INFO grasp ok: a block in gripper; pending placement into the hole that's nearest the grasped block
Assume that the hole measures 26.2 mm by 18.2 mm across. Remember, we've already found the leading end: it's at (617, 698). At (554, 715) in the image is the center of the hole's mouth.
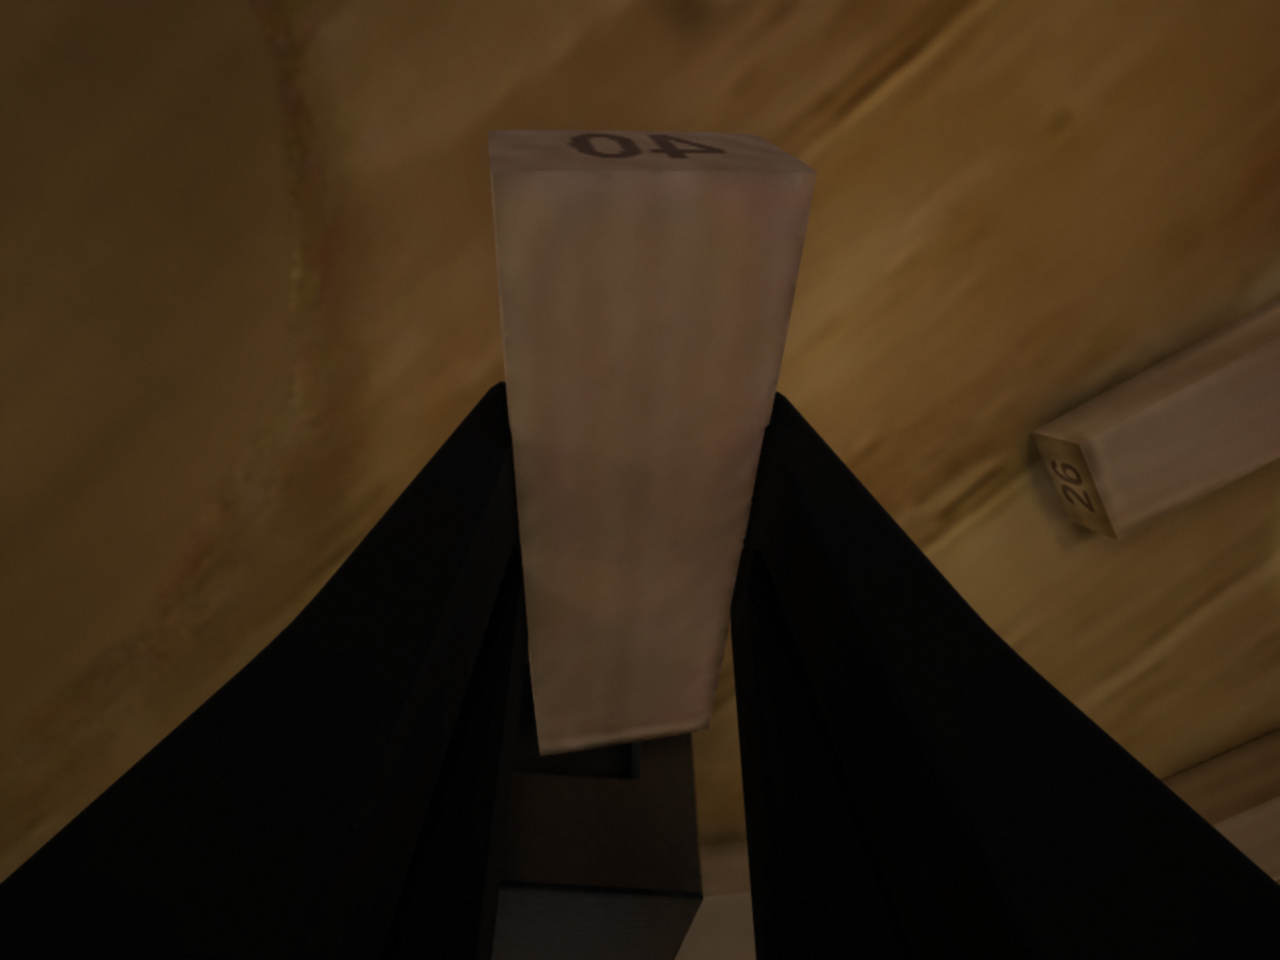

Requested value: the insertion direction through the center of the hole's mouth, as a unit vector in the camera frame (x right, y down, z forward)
[-0.14, 0.79, 0.60]
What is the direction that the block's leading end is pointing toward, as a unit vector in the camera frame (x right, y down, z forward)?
[-0.05, 0.79, 0.61]
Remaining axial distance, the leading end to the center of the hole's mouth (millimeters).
13.9 mm
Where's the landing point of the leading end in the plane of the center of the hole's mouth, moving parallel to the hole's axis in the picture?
(605, 754)
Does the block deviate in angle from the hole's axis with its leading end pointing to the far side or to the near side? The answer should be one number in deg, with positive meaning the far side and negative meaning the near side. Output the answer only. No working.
0
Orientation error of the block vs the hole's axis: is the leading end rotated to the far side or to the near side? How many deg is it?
0°
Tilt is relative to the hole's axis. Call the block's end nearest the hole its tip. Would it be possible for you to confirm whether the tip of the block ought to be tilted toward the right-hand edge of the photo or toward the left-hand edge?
It ought to be tilted toward the left-hand edge.
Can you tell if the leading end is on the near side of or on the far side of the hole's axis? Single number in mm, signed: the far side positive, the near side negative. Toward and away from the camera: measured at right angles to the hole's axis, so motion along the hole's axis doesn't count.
-5.1
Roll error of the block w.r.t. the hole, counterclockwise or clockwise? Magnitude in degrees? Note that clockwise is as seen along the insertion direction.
Counterclockwise, 11°
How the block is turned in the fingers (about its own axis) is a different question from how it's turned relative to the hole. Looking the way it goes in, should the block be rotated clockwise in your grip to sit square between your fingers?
Yes
